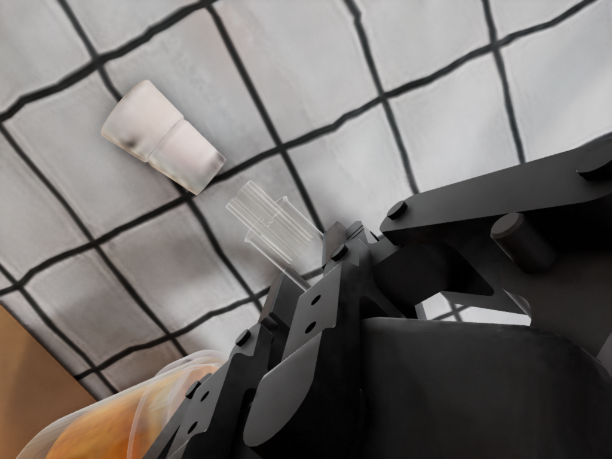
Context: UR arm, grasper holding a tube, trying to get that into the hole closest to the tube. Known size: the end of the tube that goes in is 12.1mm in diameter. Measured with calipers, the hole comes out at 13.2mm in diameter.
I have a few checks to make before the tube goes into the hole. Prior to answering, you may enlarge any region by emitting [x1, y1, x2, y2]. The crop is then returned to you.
[130, 110, 340, 320]
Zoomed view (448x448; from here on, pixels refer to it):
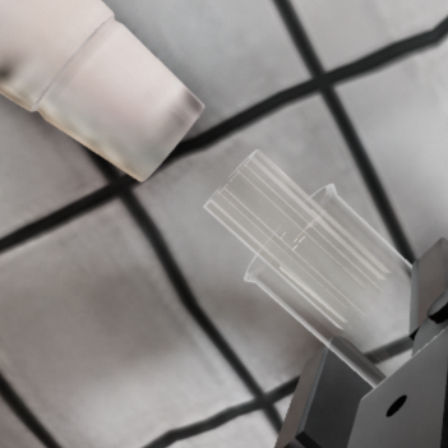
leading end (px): (230, 178)
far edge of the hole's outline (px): (172, 143)
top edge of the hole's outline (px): (202, 110)
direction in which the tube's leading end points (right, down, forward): [-0.71, -0.66, -0.23]
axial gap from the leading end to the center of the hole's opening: 10.0 mm
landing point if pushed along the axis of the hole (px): (179, 136)
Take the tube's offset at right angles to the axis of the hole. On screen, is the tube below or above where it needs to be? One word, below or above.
above
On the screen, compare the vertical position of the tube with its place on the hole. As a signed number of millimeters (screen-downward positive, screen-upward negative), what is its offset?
-1.5 mm
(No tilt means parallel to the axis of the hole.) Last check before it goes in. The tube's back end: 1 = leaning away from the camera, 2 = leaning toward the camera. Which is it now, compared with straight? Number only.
2
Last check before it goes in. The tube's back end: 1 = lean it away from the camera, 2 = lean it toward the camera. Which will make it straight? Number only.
1
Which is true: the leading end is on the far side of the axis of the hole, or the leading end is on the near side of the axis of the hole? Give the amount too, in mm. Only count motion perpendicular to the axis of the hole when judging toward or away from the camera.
Can't tell exactly from this view: somewhere between 6.0 mm to the near side and 9.0 mm to the far side. I'd look again from closer, or from another side.
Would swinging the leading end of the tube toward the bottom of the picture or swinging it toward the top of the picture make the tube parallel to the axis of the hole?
down
